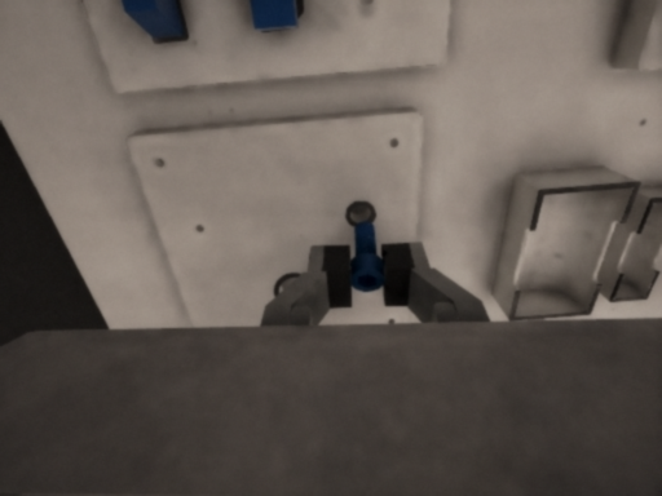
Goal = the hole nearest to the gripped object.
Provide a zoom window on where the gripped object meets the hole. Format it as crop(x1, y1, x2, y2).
crop(310, 180, 440, 310)
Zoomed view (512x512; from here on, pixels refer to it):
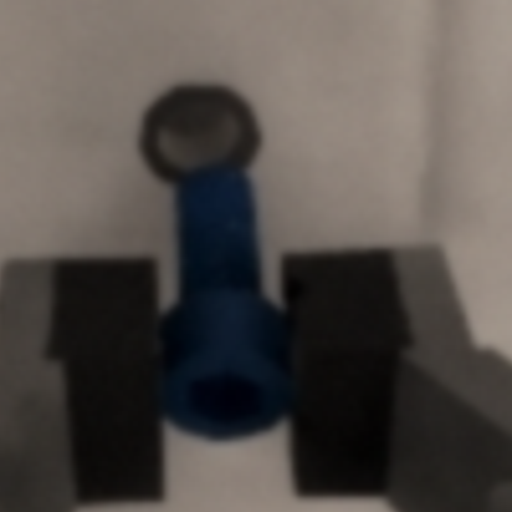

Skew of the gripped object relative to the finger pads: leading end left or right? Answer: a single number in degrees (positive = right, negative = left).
1

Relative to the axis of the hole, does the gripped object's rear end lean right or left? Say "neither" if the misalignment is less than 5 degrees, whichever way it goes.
Left

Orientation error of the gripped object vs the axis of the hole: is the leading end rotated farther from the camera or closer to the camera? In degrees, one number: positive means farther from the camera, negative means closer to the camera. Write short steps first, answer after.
If it were straight, the gripped object would be seen about 28° from end-on
It's seen about 41° from end-on
Its rear end leans 41 - 28 = 13° farther from the camera, so its leading end points closer to the camera
Final answer: -13

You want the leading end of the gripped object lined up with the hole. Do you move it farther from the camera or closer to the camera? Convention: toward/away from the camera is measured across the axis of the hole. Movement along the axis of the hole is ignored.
Closer
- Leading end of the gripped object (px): (214, 190)
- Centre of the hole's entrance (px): (199, 137)
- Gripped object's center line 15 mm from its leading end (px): (219, 291)
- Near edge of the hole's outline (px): (190, 101)
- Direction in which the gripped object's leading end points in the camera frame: [0.03, -0.70, 0.71]
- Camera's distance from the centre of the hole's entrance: 15.1 cm
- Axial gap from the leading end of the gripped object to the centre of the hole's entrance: 5.5 mm
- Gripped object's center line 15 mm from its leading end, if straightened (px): (231, 260)
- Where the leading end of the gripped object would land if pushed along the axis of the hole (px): (208, 167)
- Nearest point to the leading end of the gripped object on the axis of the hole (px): (204, 159)
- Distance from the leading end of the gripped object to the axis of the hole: 3.7 mm
